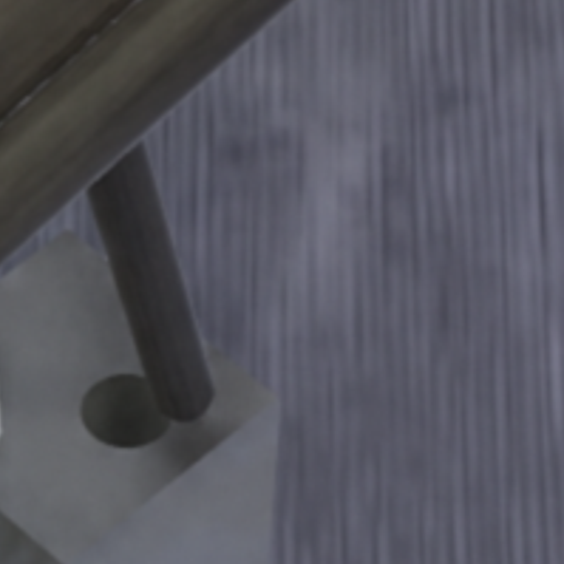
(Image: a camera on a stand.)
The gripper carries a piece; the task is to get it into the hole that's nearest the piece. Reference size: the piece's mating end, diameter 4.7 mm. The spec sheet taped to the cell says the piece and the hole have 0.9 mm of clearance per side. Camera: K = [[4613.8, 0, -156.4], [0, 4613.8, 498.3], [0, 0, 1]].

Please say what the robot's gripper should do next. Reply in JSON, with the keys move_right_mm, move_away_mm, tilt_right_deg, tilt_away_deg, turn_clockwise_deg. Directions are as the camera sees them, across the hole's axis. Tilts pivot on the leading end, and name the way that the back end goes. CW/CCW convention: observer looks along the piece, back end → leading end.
{"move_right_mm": -4.2, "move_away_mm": 0.0, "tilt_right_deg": 12, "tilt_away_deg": 1, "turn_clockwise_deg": 0}
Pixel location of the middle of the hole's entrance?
(126, 411)
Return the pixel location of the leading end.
(187, 405)
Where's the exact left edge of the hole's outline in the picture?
(80, 409)
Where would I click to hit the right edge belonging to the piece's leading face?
(219, 402)
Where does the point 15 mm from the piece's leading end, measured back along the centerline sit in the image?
(148, 275)
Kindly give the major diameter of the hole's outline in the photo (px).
93
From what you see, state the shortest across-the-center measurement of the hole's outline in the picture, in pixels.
74
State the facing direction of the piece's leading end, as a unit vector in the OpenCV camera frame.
[0.23, 0.56, 0.79]
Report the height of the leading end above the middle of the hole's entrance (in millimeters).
1.0
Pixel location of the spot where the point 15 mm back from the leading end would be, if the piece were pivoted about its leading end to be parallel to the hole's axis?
(194, 270)
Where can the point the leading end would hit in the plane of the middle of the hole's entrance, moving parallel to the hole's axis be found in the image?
(186, 413)
